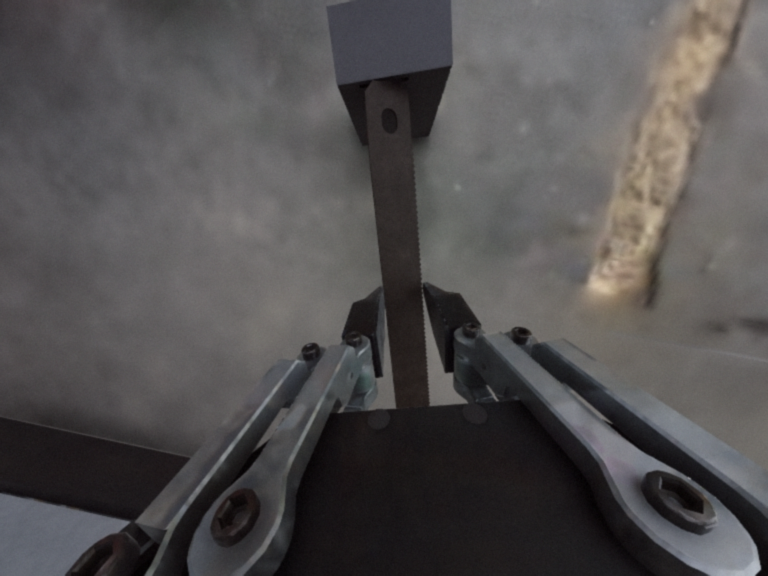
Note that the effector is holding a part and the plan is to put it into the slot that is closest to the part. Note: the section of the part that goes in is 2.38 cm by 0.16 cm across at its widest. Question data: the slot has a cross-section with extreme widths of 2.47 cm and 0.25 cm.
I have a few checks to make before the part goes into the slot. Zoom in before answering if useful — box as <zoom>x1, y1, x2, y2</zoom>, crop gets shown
<zoom>250, 20, 490, 260</zoom>
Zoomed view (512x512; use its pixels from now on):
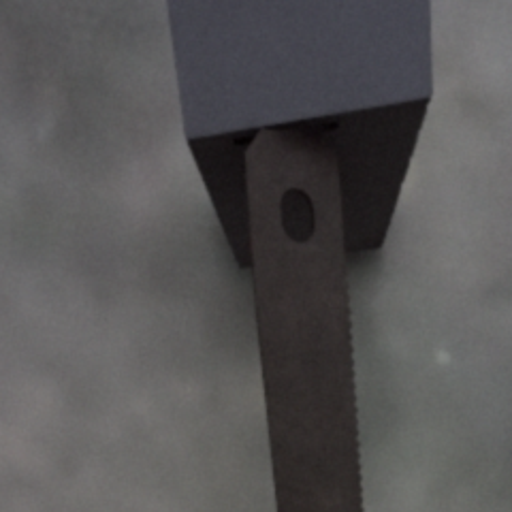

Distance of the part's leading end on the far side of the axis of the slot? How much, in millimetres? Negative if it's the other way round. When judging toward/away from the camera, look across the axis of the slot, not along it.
-0.4

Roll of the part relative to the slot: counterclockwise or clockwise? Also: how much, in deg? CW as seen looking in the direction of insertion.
Clockwise, 22°
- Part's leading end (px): (289, 133)
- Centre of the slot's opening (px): (285, 133)
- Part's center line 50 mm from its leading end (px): (309, 364)
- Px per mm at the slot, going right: 4.3
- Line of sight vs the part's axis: 61°
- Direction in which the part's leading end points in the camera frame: [-0.10, -0.97, -0.24]

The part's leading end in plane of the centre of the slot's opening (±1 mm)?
Yes
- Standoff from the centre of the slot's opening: 0.3 mm
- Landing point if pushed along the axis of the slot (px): (289, 131)
